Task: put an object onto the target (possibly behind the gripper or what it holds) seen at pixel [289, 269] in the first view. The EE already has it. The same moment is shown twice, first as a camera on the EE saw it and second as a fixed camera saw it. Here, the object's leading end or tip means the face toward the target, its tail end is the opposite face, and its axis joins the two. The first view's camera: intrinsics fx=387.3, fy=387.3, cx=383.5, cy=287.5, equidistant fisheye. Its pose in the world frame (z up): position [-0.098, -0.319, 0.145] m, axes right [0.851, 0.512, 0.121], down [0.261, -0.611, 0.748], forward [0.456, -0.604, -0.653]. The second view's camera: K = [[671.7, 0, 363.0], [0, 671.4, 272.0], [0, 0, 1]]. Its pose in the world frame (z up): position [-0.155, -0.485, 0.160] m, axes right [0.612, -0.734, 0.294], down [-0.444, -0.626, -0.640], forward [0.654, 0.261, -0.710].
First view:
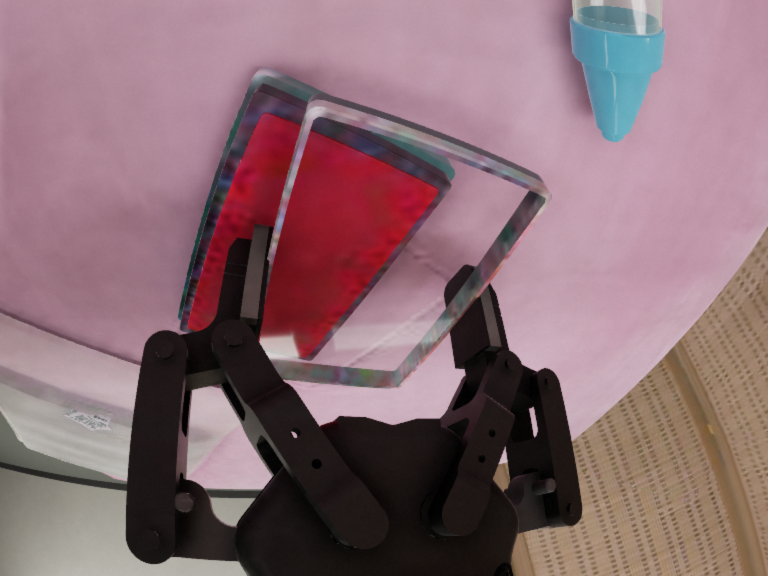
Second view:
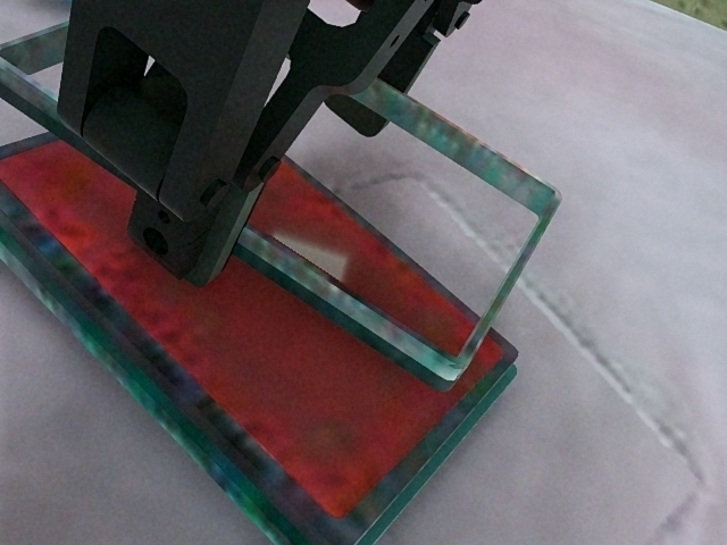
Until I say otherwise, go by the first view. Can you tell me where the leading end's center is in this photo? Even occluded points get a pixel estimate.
(370,282)

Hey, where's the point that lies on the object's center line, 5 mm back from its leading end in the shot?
(371,292)

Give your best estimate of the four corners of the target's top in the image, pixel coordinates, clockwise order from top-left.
(252,89), (460,183), (313,363), (177,332)

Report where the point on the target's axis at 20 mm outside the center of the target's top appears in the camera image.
(286,310)

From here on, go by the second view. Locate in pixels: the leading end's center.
(295,157)

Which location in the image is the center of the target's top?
(252,257)

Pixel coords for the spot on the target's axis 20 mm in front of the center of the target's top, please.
(268,197)

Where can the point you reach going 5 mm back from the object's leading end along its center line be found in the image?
(299,142)

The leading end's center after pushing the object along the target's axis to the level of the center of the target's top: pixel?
(288,182)

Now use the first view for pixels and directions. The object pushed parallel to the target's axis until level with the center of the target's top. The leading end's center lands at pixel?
(367,265)

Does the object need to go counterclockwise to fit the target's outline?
No

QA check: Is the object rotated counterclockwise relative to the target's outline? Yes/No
Yes

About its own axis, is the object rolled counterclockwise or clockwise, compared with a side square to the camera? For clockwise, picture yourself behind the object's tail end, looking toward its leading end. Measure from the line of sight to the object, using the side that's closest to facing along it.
clockwise

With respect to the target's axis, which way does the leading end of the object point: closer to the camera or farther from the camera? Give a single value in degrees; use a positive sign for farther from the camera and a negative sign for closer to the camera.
0
